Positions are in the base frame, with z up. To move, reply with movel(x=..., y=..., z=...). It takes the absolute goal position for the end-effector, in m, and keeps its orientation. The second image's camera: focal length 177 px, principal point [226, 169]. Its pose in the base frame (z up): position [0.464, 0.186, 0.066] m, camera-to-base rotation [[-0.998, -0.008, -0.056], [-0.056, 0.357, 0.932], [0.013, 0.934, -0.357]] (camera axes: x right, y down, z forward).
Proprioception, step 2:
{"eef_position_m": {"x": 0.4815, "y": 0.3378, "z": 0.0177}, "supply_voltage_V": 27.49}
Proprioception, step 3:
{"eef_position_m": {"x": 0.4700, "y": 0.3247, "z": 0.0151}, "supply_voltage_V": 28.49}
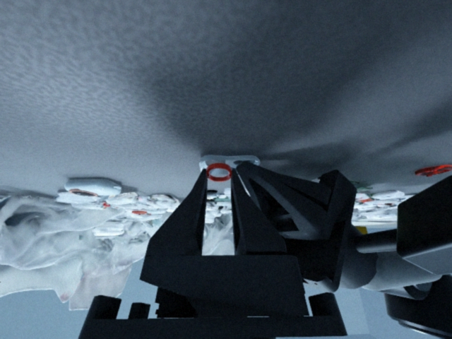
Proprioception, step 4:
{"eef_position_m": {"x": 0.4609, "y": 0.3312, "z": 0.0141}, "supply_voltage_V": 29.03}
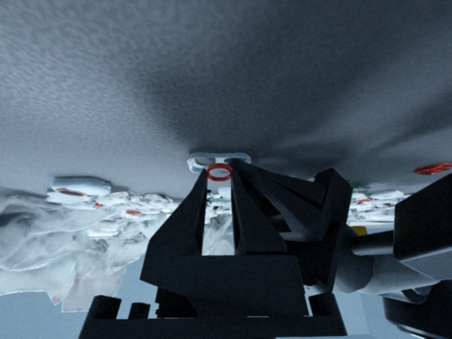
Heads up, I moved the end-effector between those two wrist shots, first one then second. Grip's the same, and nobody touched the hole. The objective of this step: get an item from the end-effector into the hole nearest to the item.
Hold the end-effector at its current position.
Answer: movel(x=0.4609, y=0.3312, z=0.0141)
